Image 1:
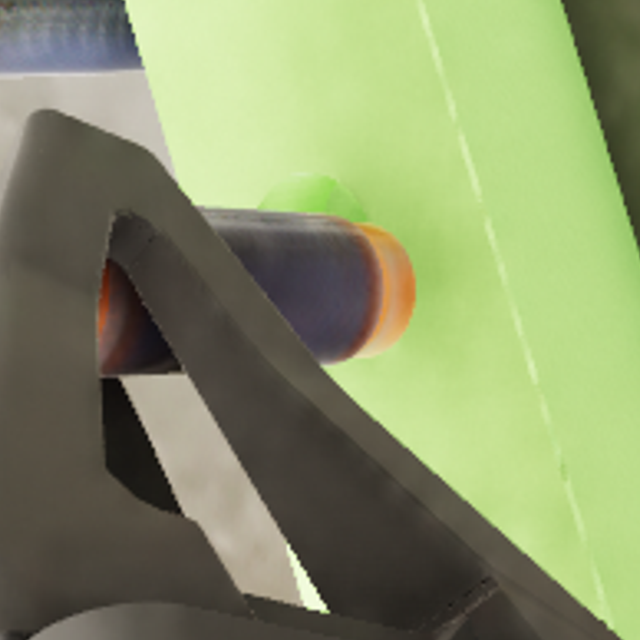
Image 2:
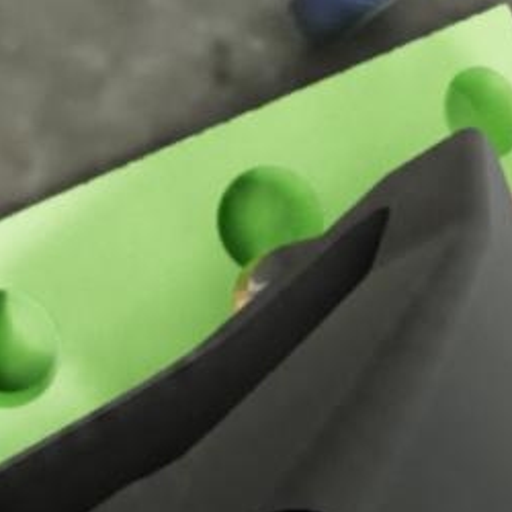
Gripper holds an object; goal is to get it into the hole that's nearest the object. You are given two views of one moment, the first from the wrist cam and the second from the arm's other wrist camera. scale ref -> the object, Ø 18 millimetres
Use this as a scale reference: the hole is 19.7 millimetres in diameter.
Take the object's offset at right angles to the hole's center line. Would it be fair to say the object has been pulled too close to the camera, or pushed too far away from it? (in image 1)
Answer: pulled
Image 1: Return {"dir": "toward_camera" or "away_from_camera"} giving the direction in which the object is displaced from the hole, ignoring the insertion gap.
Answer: {"dir": "toward_camera"}
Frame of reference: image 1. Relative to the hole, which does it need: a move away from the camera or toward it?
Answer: away
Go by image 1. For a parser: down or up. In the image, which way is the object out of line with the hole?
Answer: down
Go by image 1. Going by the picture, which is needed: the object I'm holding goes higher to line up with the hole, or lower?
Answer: higher
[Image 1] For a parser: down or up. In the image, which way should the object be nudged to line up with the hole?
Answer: up
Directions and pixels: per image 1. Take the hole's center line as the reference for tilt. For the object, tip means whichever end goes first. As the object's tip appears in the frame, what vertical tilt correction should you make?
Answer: Tip tilted up
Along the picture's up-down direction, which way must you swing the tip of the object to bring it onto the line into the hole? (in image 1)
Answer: Upward
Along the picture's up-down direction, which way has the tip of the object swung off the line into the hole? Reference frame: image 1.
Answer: Downward
